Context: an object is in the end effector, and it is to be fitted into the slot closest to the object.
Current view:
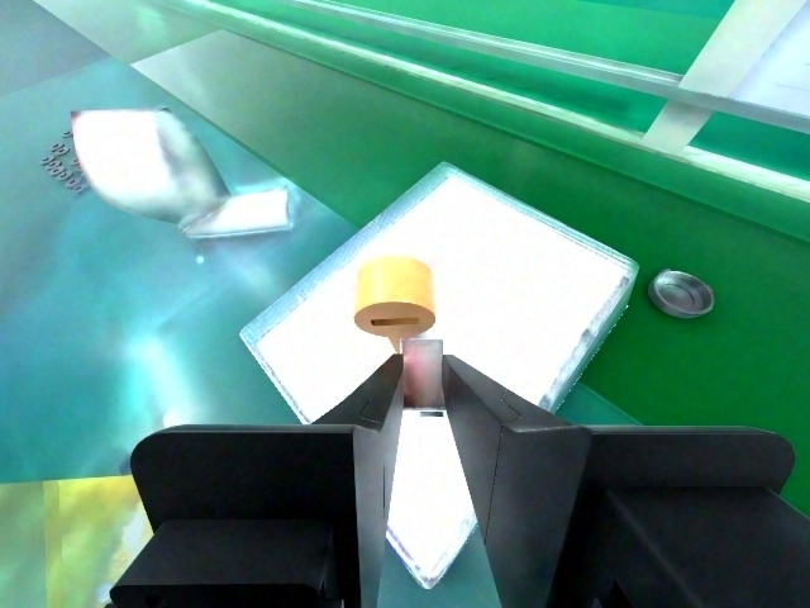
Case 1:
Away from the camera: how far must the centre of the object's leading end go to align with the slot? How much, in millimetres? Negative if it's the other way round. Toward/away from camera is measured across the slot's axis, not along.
-2.9
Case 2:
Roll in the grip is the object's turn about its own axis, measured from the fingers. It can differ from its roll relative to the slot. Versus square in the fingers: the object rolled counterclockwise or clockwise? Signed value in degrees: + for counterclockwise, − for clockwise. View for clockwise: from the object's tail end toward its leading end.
2
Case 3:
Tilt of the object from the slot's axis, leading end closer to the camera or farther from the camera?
Closer
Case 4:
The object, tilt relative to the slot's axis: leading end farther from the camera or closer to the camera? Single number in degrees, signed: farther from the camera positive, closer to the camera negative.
-5
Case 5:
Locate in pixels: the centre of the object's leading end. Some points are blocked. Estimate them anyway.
(421, 339)
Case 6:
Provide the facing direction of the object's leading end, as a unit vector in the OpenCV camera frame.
[0.00, -0.91, 0.41]
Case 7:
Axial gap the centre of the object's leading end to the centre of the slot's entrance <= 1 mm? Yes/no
No
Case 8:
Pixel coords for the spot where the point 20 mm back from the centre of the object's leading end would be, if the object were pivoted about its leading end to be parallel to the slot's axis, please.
(423, 387)
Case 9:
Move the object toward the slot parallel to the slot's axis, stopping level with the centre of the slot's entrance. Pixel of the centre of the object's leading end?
(420, 324)
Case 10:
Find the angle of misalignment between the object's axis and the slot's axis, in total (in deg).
5
